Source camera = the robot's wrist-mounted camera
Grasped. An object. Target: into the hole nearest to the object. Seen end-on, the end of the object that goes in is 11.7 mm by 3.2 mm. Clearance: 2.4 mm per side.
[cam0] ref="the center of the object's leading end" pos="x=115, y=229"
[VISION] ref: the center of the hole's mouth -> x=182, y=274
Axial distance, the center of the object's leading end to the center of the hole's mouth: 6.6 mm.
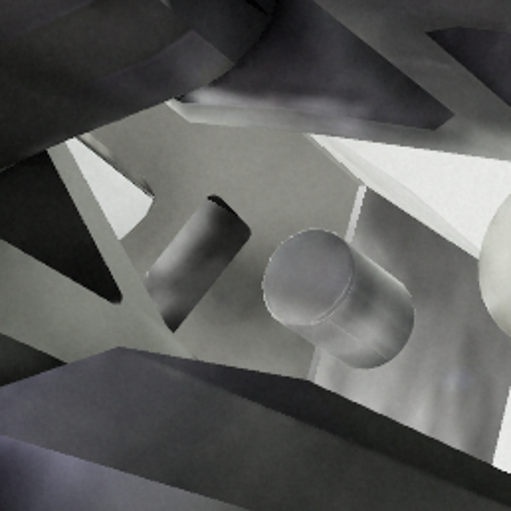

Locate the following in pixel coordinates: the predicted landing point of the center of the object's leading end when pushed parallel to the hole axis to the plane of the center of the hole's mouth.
x=158, y=252
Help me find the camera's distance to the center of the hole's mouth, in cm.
15.9 cm
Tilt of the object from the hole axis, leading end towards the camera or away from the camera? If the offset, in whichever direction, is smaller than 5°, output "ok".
ok
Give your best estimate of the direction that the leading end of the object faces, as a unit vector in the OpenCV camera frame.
[0.61, 0.50, 0.61]
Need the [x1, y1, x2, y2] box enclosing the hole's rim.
[113, 189, 254, 362]
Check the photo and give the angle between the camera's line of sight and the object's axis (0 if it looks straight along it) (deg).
50°
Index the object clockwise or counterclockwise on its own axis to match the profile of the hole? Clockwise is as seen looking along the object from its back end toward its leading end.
Counterclockwise
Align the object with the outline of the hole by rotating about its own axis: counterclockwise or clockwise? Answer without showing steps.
Counterclockwise
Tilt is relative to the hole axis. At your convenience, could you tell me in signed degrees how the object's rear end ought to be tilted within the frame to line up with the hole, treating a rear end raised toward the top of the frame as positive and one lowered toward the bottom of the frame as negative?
-7°
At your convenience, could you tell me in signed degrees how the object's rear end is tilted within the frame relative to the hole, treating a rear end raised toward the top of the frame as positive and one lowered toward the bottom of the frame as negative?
+7°
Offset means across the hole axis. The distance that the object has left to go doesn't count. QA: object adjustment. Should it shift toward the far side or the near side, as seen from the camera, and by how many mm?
Near side, 4.5 mm
